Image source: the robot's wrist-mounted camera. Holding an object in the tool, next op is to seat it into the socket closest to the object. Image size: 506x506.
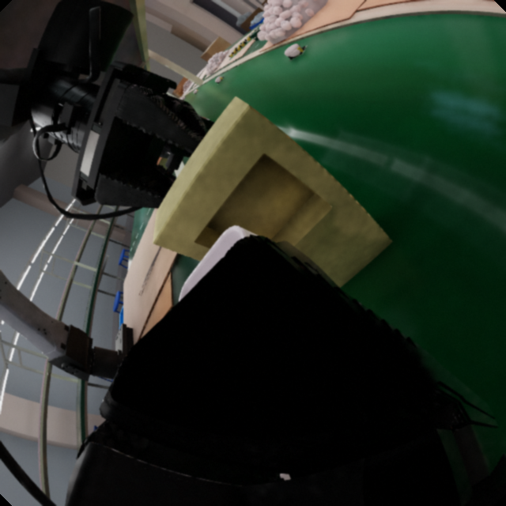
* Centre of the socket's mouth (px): (266, 223)

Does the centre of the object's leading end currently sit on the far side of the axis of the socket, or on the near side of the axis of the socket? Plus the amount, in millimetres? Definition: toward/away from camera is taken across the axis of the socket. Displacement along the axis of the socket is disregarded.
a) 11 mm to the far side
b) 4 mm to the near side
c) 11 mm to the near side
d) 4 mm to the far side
a
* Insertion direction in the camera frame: [-0.24, -0.68, 0.69]

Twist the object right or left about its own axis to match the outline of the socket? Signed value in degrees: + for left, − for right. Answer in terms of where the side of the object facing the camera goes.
0

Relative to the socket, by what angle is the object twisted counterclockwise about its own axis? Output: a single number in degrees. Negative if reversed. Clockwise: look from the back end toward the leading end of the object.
0

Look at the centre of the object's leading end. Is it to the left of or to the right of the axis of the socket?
Left

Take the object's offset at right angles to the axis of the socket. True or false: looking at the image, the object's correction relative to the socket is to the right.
True
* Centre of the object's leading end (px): (245, 273)
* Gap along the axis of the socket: 13 mm

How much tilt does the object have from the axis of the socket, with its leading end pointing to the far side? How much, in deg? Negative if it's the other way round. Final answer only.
0
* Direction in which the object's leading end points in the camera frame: [-0.24, -0.68, 0.69]
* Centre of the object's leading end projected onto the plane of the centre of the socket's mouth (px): (239, 253)
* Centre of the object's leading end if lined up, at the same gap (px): (275, 242)
